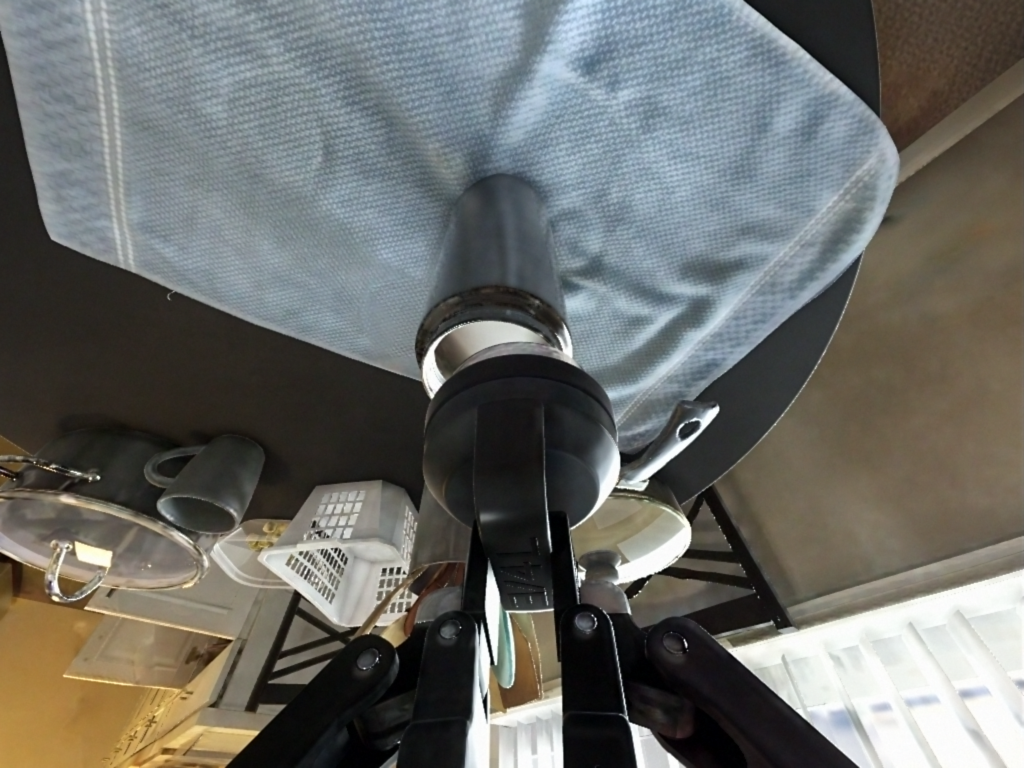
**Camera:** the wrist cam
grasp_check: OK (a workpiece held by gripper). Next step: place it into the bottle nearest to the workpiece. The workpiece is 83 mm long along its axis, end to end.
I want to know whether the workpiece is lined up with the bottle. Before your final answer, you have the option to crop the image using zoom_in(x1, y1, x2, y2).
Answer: zoom_in(310, 190, 740, 620)
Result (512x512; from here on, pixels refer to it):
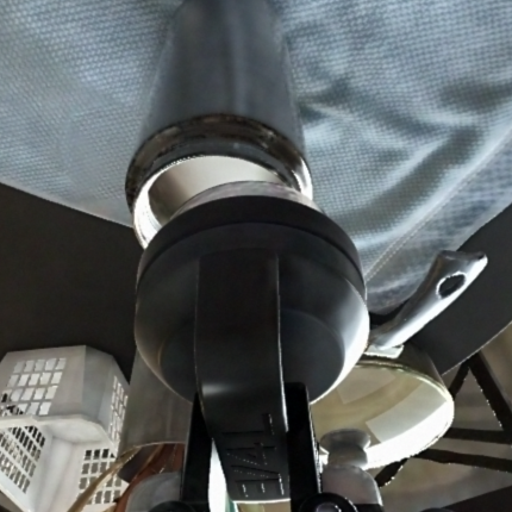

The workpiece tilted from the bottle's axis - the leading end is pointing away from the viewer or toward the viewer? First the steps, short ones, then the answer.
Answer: If it were straight, the workpiece would be seen about 45° from end-on
It's seen about 40° from end-on
Its rear end leans 45 - 40 = 5° toward the viewer, so its leading end points away from the viewer
=> Away

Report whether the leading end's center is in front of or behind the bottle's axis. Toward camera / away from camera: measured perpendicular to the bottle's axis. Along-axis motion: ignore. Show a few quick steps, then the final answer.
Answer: Leading end at (249, 255), bottle at (218, 225)
Gap along the axis ≈ 24.3 mm
Pushed straight in, it lands at (248, 214)
Its miss has a component of 11.3 px toward the viewer
Scale that way ≈ 1.78 px/mm
Offset = 11.3 / 1.78 = 6.3 mm
=> In front

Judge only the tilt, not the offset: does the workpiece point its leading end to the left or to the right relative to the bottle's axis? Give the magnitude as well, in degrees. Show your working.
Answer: Leading end at (249, 255)
50 mm back along its center line: (251, 359)
If it were straight, that would be at (252, 367)
The difference has a component of 1.5 px to the left
At about 3.24 px/mm, that's 1.5 / 3.24 = 0.5 mm
Its rear end leans asin(0.5 / 50) = 1° that way, so its leading end points to the right
=> Right, 1 deg
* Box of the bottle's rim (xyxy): [136, 157, 299, 280]
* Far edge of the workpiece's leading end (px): (247, 315)
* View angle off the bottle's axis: 41 deg
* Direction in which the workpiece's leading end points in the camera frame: [0.00, -0.60, 0.80]
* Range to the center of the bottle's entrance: 21.4 cm
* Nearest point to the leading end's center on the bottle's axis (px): (216, 266)
